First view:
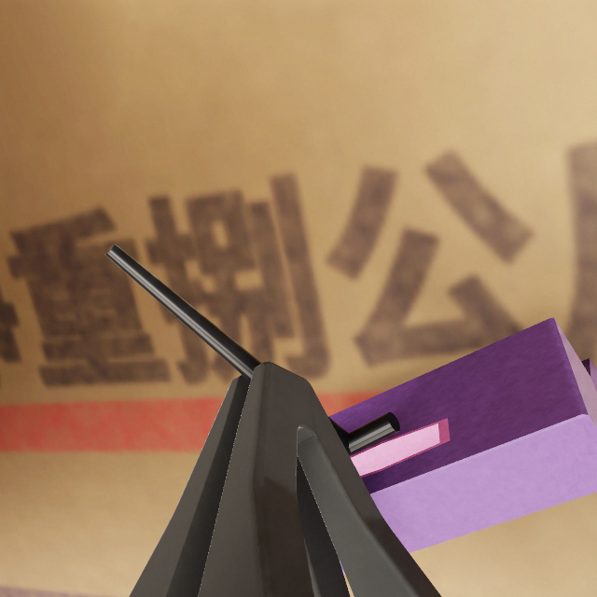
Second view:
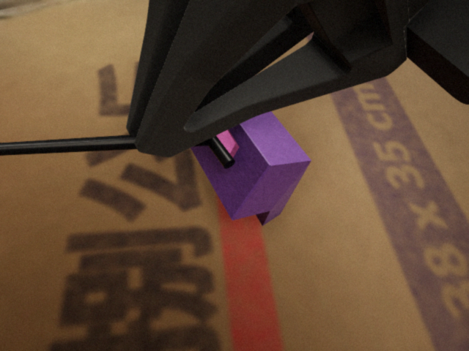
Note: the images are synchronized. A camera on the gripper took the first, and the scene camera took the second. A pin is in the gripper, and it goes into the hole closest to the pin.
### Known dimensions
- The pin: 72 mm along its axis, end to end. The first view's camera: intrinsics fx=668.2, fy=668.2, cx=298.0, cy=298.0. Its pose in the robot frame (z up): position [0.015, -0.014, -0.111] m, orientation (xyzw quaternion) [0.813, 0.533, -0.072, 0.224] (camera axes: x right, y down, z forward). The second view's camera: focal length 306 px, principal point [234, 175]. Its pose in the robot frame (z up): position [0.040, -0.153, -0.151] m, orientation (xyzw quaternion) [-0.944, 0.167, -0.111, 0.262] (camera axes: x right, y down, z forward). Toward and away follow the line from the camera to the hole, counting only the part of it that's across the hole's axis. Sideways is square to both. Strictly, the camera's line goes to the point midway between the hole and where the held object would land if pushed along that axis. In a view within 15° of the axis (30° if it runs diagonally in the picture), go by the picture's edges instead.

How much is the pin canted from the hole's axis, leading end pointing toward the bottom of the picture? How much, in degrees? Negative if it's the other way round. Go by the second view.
0
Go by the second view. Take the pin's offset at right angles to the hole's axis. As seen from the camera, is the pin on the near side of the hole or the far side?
near
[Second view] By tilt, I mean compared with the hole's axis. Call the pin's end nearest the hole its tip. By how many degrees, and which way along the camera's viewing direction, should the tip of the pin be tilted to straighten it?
7° toward the camera
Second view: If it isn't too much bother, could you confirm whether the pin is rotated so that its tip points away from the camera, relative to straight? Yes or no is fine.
Yes
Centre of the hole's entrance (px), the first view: [381, 455]
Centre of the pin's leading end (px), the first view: [351, 452]
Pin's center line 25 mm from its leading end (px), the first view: [279, 391]
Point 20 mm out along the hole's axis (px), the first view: [332, 399]
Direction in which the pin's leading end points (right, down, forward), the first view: [0.66, 0.62, 0.42]
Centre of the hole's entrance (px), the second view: [215, 123]
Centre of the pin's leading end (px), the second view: [214, 137]
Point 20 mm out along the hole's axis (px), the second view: [169, 123]
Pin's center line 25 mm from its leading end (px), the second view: [157, 140]
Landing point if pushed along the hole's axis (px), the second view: [221, 137]
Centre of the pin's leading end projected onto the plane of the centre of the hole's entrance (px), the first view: [358, 460]
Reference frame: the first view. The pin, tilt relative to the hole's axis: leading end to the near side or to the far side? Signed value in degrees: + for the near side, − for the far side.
-1
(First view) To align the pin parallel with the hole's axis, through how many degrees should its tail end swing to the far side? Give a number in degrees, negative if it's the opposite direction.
1
